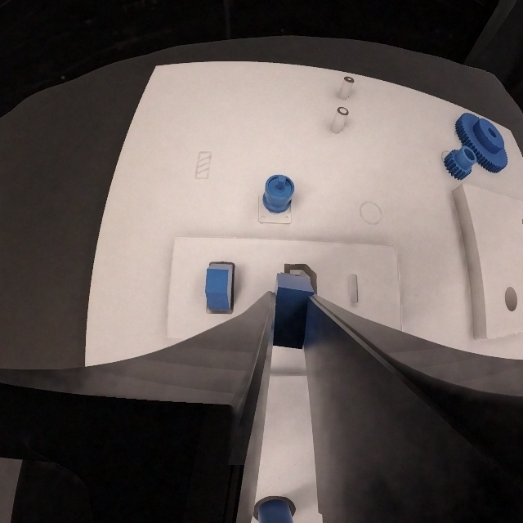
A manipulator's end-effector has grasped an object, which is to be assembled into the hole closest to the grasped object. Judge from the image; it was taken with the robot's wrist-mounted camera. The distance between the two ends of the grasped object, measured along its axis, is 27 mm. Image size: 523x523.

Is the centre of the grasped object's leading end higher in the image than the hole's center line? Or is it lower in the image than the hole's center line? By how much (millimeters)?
3.7 mm lower
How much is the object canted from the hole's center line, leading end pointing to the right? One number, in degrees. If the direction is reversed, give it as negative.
5
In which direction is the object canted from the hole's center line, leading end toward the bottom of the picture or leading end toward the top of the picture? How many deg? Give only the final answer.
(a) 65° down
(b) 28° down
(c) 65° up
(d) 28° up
d
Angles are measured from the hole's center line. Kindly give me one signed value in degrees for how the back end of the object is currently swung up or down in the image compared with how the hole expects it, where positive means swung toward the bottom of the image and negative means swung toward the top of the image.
+28°
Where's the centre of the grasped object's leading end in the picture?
[286, 292]
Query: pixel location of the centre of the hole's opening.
[300, 288]
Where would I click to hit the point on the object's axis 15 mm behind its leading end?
[288, 306]
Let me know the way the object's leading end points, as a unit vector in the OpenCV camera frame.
[0.04, -0.22, 0.97]
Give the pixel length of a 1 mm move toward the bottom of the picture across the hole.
2.1
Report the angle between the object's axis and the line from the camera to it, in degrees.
20
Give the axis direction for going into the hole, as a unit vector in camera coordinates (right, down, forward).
[-0.05, 0.25, 0.97]
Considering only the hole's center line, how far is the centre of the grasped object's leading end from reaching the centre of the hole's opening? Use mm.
Hard to tell when looking along the axis: roughly 9 to 23 mm. A look from the side would help.
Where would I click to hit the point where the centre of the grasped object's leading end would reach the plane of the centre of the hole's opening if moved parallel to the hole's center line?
[282, 296]
